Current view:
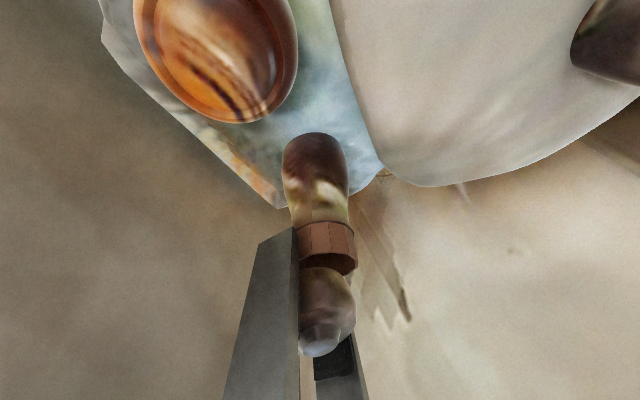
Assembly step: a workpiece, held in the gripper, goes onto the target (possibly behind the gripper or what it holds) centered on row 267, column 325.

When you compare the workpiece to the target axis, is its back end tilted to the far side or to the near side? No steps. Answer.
near side
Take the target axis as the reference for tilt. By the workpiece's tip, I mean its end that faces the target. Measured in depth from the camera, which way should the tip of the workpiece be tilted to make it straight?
Toward the camera
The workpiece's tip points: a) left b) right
a
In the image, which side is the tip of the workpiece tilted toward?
Left
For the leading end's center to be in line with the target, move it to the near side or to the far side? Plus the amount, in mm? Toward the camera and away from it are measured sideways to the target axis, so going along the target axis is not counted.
near side, 7 mm
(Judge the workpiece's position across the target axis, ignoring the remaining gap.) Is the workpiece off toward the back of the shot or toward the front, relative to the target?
Toward the back
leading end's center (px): [308, 294]
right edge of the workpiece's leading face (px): [345, 285]
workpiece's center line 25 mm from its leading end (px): [319, 344]
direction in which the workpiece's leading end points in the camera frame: [-0.24, -0.51, 0.83]
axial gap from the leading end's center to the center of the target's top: 11 mm
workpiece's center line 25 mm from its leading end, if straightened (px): [311, 351]
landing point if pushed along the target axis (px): [307, 274]
